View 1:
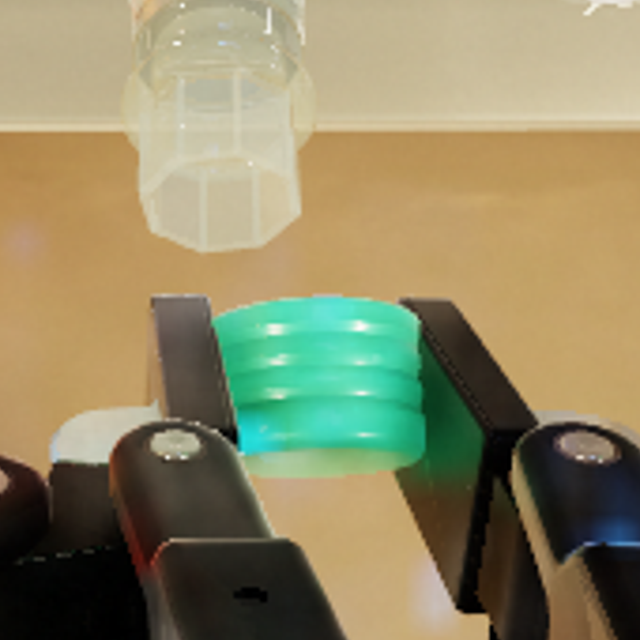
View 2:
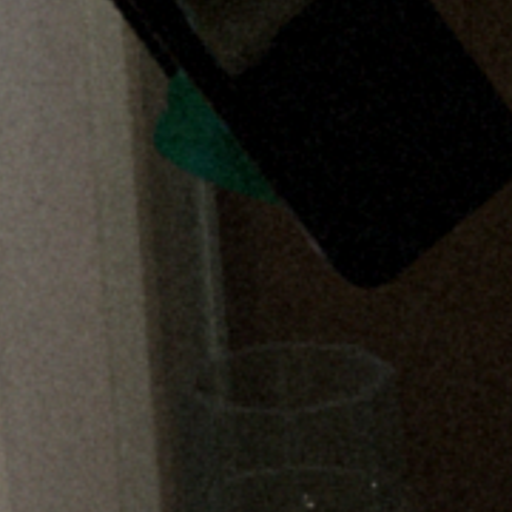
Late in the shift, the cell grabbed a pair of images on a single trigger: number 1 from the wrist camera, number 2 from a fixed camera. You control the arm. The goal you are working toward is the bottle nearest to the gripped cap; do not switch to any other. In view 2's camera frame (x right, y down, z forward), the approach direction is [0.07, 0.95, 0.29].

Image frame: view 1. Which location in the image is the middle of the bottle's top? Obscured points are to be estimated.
(220, 203)
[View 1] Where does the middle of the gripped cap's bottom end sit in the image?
(309, 323)
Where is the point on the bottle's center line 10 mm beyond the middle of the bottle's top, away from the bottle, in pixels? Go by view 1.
(221, 267)
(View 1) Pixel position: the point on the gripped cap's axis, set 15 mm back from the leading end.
(315, 447)
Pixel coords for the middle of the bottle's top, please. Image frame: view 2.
(286, 377)
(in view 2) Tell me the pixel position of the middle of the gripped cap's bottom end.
(283, 183)
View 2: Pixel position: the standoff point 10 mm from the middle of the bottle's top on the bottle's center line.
(279, 276)
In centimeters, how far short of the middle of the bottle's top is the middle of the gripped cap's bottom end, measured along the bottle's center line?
1.5 cm
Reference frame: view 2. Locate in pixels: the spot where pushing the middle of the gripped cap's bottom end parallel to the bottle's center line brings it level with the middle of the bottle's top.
(293, 337)
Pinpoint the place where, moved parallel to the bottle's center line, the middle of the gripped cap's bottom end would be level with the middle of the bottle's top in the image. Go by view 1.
(302, 223)
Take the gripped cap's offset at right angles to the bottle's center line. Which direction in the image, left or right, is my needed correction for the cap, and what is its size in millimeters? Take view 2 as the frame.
Left, 1 mm
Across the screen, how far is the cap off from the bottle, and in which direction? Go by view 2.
1 mm to the right
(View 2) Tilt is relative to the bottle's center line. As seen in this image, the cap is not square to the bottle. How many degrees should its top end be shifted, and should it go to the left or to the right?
19 degrees, to the left
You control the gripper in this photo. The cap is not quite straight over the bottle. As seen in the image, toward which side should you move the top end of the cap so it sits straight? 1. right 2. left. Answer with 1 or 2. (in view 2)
2
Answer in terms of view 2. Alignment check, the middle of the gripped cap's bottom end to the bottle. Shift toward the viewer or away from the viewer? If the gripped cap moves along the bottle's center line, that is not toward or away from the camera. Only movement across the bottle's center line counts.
toward
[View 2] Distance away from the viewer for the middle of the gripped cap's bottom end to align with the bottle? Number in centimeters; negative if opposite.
-1.1
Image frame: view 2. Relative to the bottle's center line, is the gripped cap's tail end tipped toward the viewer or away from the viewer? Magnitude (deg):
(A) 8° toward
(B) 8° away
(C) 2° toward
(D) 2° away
B
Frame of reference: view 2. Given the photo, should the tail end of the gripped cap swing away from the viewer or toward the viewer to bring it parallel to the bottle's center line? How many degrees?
toward, 8°
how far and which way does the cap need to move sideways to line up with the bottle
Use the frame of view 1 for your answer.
10 mm left
